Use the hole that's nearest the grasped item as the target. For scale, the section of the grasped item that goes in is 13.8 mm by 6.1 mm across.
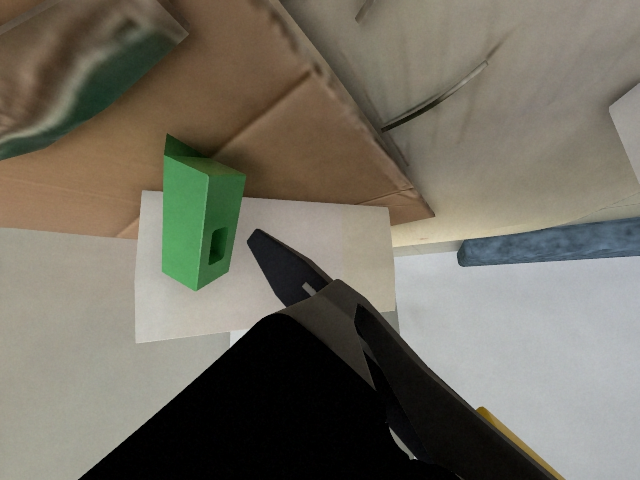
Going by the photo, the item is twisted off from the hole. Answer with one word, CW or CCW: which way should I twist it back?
CCW
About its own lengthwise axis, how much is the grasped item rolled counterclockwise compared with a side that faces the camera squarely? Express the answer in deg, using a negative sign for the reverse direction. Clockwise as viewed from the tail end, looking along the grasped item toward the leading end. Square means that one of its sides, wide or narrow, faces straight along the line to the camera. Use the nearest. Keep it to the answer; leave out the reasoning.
+24
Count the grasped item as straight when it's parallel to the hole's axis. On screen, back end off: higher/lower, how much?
Lower, 17°
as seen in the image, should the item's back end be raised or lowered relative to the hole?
it should be raised.
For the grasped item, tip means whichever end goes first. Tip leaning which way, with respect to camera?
Away from the camera.
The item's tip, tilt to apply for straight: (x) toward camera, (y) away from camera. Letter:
x
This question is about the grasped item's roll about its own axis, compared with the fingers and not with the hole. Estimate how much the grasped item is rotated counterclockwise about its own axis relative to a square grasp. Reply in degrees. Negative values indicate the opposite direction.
-3
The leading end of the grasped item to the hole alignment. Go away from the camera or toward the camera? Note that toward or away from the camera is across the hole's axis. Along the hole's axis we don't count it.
toward
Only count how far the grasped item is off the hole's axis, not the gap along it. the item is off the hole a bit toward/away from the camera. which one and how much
away, 7 mm
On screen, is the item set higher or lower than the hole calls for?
higher
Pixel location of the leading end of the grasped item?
[252, 234]
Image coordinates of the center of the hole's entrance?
[218, 245]
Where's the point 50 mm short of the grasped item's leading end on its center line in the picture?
[337, 322]
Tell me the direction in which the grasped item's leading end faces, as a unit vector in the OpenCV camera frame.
[-0.72, -0.65, 0.26]
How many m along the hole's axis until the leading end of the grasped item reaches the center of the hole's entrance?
0.007 m
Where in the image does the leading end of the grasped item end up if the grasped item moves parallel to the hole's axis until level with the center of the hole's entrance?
[239, 228]
